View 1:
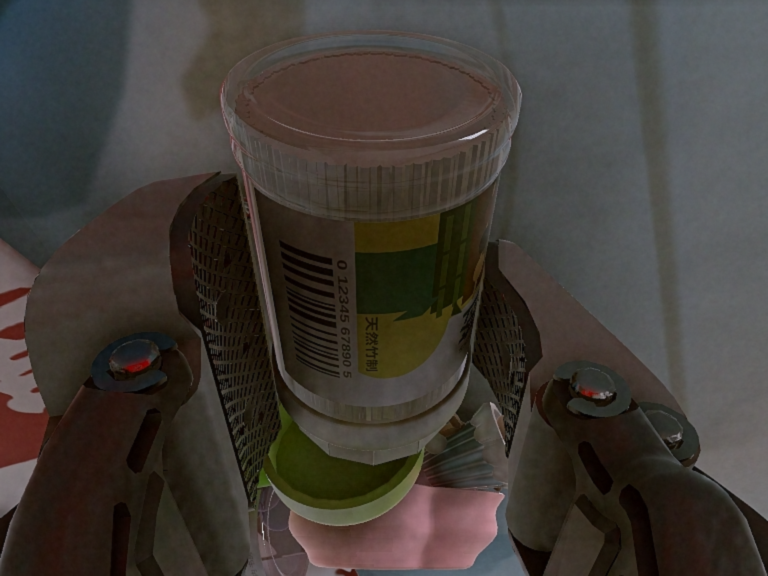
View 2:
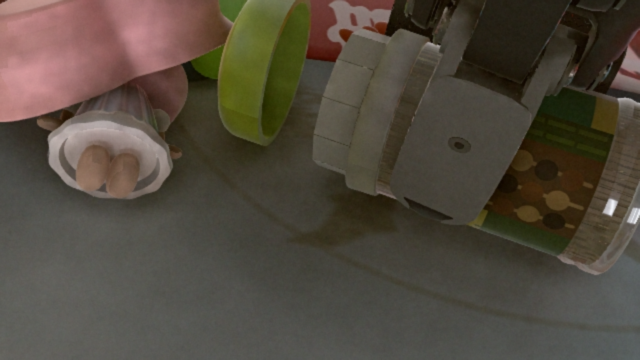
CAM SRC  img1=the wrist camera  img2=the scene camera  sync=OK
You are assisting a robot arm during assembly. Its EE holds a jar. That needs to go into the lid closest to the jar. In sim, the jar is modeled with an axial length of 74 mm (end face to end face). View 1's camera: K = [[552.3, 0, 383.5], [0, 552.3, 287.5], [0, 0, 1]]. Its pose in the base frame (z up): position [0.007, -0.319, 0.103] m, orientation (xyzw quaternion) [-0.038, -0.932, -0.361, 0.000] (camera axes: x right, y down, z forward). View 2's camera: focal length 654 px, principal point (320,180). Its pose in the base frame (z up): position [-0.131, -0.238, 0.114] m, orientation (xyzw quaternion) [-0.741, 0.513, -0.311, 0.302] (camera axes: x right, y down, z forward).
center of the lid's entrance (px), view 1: (341,428)
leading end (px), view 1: (371,392)
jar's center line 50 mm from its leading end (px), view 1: (371,216)
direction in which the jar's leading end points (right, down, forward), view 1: [-0.01, 0.73, 0.68]
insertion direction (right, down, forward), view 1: [0.07, 0.74, 0.67]
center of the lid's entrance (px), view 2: (286,71)
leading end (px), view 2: (339,98)
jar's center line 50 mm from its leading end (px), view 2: (528,159)
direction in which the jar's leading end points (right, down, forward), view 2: [-0.92, -0.33, 0.20]
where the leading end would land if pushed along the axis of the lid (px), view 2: (276,79)
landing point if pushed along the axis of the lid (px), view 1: (377,434)
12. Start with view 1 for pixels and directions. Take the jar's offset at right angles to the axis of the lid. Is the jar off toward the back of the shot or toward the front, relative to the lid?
Toward the front
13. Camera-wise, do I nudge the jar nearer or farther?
farther
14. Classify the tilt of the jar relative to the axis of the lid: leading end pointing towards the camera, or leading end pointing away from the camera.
away
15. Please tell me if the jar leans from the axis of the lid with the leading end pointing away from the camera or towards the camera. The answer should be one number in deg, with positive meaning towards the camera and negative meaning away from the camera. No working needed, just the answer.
-1.6
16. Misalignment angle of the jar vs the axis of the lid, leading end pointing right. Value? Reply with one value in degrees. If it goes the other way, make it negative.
-4.6
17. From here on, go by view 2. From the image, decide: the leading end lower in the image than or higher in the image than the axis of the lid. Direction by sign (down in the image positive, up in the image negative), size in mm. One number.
2.8
